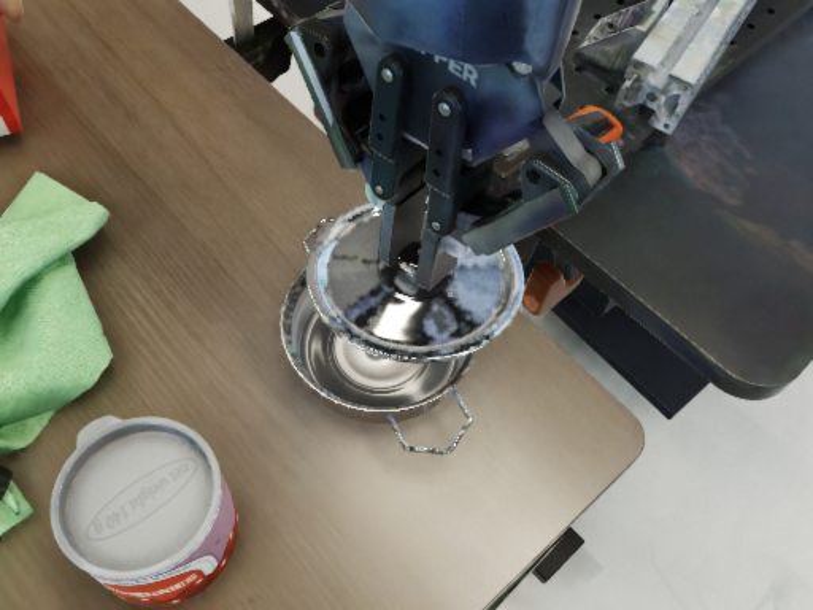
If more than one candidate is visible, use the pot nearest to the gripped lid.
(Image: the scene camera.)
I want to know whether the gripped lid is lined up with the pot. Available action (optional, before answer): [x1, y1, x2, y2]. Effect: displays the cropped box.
[180, 110, 620, 550]
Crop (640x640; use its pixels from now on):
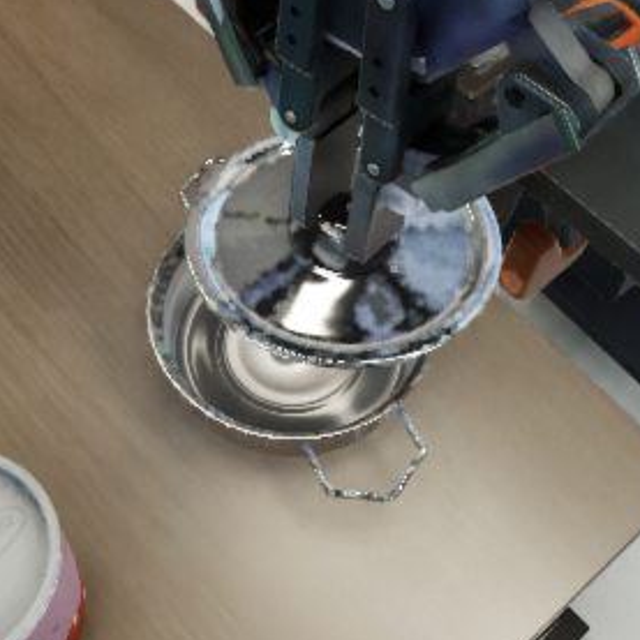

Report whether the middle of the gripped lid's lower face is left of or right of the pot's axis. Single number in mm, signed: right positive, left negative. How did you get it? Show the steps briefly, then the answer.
Bottom at [343, 239], pot at [294, 304]
Gap along the axis ≈ 36.3 mm
Pushed straight on, it lands at [336, 298]
Its miss has a component of 41.7 px right
Scale that way ≈ 2.94 px/mm
Offset = 41.7 / 2.94 = 14.2 mm
Answer: 14.2

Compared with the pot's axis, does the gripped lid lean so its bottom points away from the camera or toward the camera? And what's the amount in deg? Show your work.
If it were straight, the gripped lid would be seen about 34° from end-on
It's seen about 40° from end-on
Its top leans 40 - 34 = 6° away from the camera, so its bottom points toward the camera
Answer: 6° toward

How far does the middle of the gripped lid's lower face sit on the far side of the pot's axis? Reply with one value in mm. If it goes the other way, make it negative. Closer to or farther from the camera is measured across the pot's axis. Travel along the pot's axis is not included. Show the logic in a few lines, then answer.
Bottom at [343, 239], pot at [294, 304]
Gap along the axis ≈ 36.3 mm
Pushed straight on, it lands at [336, 298]
Its miss has a component of 8.9 px away from the camera
Scale that way ≈ 2.52 px/mm
Offset = 8.9 / 2.52 = 3.5 mm
Answer: 3.5

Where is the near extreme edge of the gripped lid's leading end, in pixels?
[334, 370]

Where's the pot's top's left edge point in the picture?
[146, 291]

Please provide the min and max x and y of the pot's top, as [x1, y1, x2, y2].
[146, 186, 440, 439]

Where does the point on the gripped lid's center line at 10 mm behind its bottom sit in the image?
[345, 218]

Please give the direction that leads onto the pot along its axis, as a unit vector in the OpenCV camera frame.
[-0.05, 0.53, 0.85]
